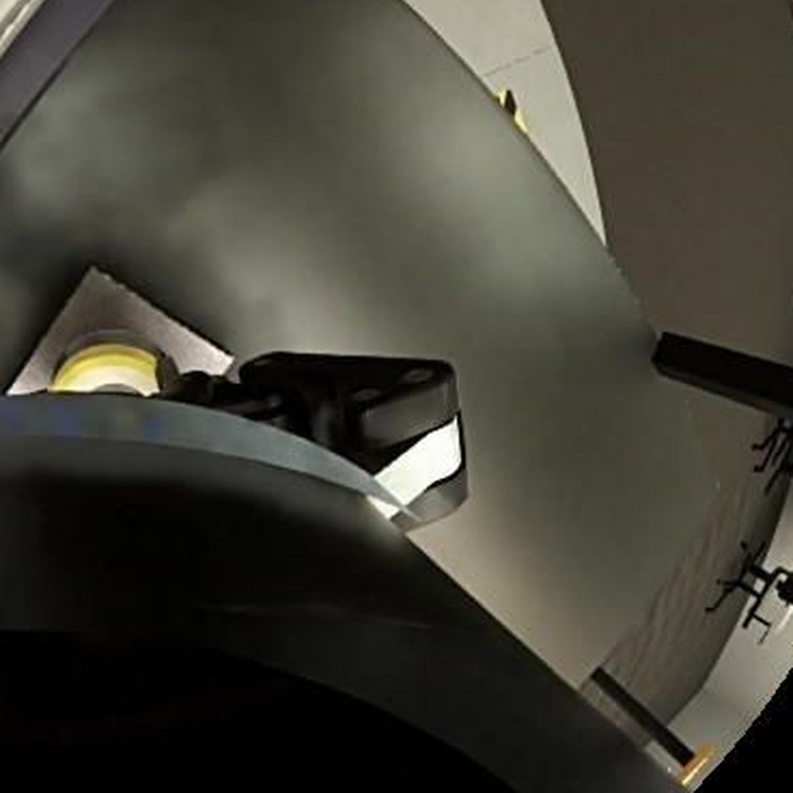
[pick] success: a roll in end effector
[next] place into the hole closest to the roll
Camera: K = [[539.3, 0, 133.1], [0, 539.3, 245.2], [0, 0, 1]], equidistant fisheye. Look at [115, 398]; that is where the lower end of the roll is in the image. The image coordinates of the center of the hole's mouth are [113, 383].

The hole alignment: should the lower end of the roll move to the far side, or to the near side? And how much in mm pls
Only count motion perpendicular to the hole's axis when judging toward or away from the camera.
0.2 mm to the near side
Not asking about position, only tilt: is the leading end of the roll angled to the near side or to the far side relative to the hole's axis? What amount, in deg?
2 degrees to the far side
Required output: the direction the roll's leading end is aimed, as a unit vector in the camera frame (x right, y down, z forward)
[-0.01, -0.07, 1.00]
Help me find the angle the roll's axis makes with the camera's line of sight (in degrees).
20
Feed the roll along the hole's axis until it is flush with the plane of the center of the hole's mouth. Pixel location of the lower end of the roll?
[112, 383]
